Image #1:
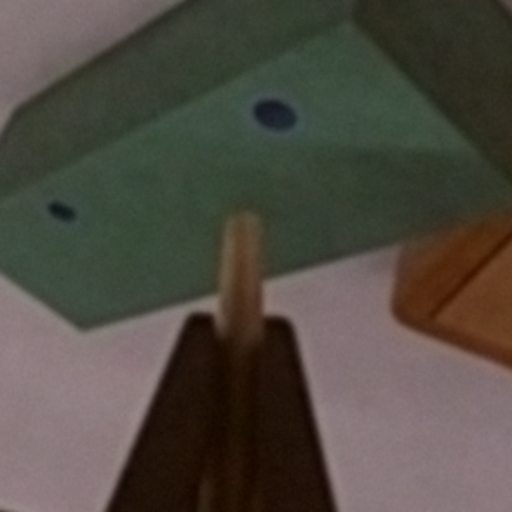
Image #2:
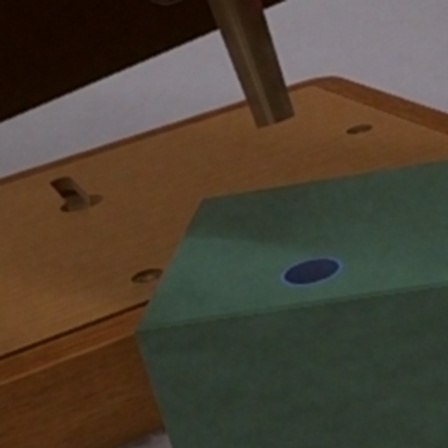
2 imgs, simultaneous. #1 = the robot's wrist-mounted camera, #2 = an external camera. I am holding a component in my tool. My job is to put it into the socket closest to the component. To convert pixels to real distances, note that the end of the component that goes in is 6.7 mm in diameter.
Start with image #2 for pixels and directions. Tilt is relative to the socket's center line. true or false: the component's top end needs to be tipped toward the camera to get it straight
true

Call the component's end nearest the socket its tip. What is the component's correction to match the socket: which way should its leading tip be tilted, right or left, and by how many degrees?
Left, 6 degrees
